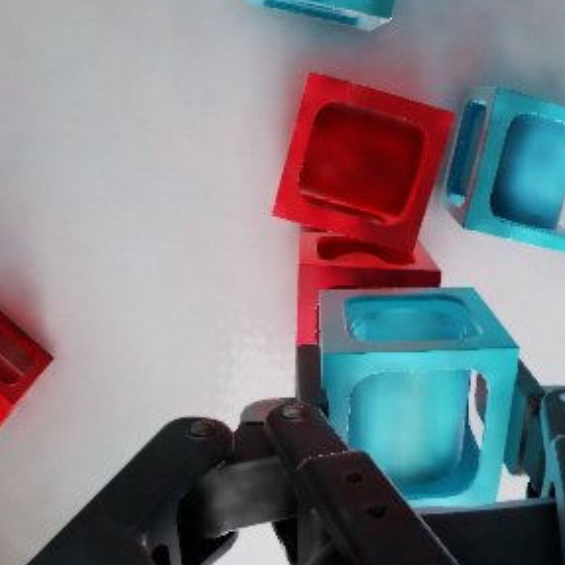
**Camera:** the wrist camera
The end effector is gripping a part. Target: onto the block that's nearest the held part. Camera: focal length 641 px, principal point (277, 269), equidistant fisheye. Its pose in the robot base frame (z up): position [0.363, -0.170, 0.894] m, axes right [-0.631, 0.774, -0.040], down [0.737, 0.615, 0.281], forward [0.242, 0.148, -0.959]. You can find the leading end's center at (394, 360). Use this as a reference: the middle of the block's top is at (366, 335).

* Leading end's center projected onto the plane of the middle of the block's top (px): (387, 338)
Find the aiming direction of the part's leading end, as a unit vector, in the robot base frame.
[0.02, -0.02, -1.00]
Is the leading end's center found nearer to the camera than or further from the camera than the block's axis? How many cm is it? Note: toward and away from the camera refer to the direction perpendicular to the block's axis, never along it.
Further, 0.29 cm
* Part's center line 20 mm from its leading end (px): (406, 390)
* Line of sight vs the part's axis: 26°
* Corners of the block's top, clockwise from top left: (297, 264), (443, 268), (428, 399), (293, 397)
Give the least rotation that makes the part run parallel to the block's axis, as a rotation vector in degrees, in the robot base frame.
[1, 1, 0]
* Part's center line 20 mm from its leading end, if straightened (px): (404, 391)
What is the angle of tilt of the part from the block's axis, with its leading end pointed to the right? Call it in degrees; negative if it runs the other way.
-1
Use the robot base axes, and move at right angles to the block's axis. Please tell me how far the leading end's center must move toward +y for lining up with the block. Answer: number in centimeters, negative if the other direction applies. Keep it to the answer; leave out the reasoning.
-0.58
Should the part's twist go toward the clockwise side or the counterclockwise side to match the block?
clockwise
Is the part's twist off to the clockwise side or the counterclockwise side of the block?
counterclockwise
